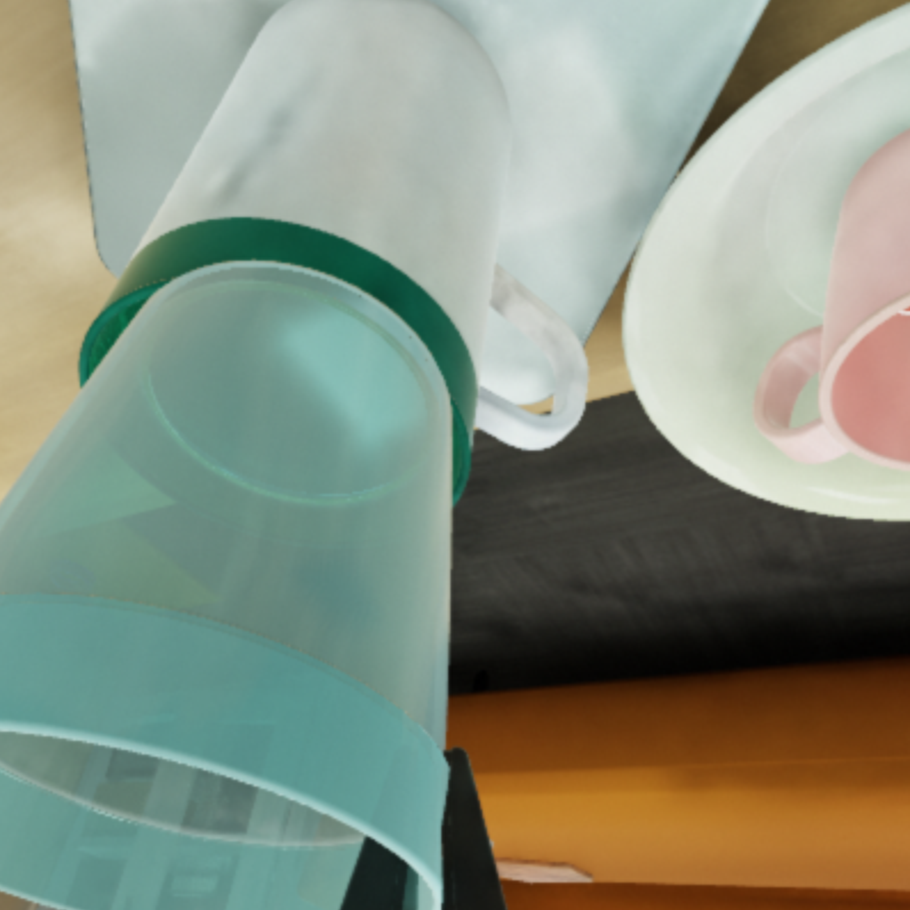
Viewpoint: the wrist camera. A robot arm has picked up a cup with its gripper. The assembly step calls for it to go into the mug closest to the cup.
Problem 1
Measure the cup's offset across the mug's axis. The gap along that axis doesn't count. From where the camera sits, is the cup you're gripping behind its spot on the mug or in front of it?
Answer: In front

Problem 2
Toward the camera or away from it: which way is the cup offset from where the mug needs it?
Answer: Toward

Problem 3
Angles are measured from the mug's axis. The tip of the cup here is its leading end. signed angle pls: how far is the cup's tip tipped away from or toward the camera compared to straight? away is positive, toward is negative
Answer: +4°

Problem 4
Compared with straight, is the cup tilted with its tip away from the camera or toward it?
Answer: It's tilted with its tip away from the camera.

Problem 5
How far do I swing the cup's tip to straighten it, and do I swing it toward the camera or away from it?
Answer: 4°, toward the camera
